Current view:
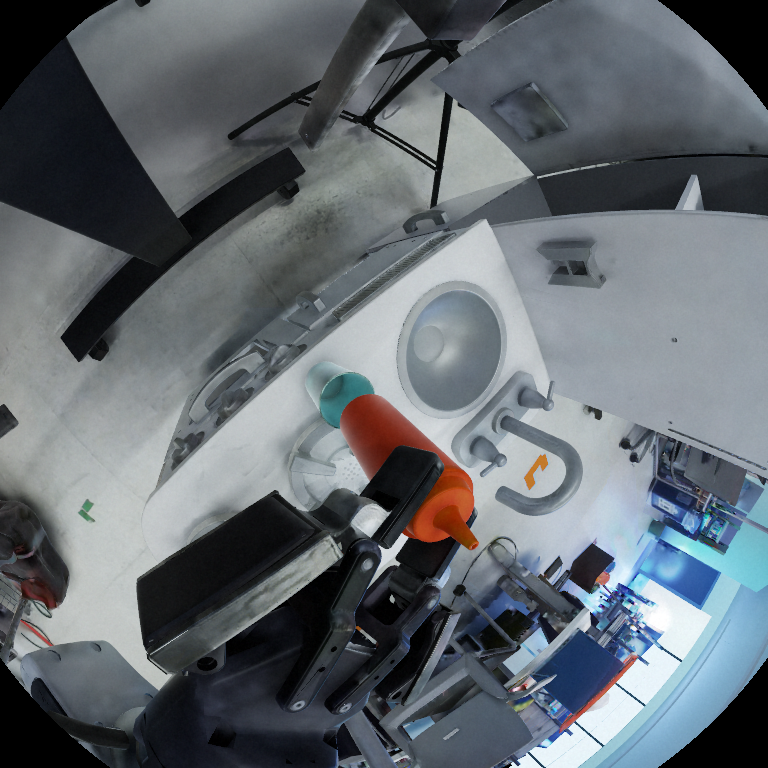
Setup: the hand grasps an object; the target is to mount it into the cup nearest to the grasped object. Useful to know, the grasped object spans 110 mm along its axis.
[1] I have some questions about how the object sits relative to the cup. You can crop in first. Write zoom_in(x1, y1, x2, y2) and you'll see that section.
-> zoom_in(220, 220, 580, 580)
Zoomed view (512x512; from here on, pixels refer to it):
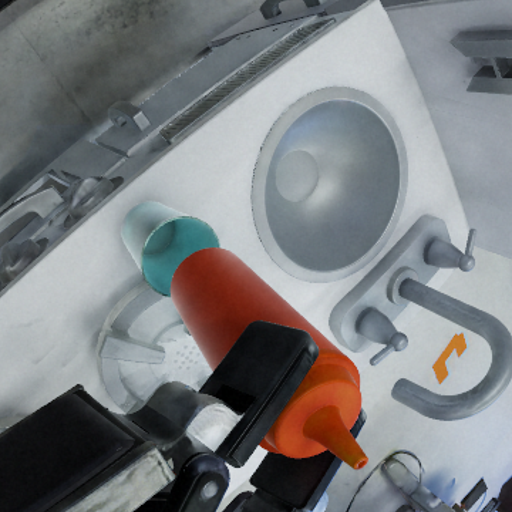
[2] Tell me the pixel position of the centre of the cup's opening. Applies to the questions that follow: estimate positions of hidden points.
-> [182, 258]
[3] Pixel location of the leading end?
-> [208, 284]
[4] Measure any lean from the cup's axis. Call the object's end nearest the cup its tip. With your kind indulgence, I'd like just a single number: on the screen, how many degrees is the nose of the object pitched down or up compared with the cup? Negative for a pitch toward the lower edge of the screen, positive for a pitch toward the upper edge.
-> +3°
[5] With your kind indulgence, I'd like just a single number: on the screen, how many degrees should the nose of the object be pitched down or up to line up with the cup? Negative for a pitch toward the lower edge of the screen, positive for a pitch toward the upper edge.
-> -3°
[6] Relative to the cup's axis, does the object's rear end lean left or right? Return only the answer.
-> Left
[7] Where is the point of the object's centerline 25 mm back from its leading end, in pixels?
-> [230, 311]
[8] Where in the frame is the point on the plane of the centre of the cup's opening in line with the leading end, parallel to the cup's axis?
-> [164, 245]
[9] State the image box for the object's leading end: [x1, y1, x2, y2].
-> [169, 246, 245, 319]
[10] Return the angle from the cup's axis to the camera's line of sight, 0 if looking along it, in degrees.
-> 27
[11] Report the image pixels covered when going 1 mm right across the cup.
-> 1.7
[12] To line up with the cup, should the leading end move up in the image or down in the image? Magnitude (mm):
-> 8.8 mm down
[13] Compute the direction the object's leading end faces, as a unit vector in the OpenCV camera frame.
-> [-0.37, -0.31, 0.88]
